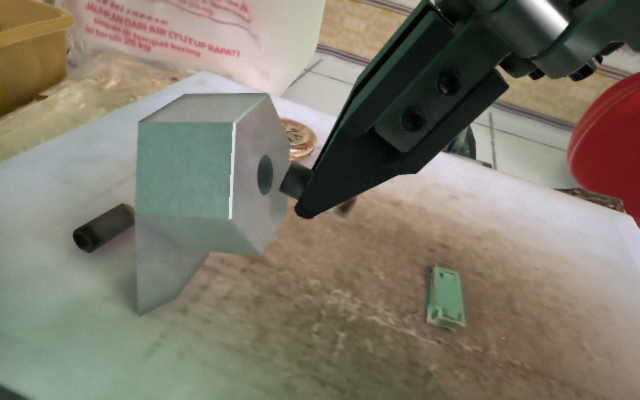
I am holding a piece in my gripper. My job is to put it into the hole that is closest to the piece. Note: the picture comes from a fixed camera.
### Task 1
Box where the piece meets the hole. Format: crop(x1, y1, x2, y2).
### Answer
crop(230, 110, 360, 240)
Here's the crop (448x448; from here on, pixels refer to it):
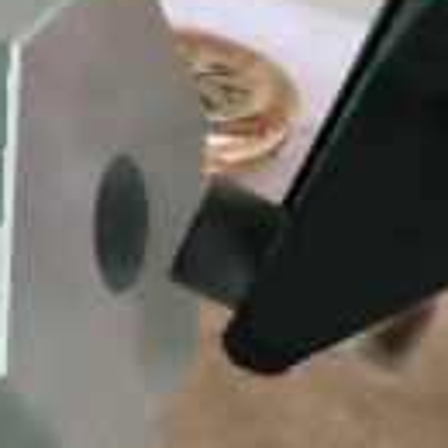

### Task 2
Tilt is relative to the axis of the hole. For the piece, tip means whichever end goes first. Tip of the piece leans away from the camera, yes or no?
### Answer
No

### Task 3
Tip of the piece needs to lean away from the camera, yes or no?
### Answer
Yes

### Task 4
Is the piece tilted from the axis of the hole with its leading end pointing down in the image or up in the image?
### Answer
Up

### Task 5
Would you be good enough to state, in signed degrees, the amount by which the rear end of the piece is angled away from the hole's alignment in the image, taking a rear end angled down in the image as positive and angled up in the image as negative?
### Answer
+23°

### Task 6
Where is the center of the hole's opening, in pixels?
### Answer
(122, 224)

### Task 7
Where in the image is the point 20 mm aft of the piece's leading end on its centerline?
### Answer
(409, 331)

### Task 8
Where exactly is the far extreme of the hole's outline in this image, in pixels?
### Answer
(148, 225)

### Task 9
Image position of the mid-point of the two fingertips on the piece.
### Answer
(244, 342)

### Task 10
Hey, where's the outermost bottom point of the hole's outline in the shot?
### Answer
(119, 294)

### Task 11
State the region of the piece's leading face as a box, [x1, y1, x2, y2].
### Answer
[165, 173, 215, 279]

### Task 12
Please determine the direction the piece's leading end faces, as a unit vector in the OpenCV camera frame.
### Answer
[-0.90, -0.43, -0.12]

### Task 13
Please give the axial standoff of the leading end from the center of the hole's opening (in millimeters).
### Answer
6 mm
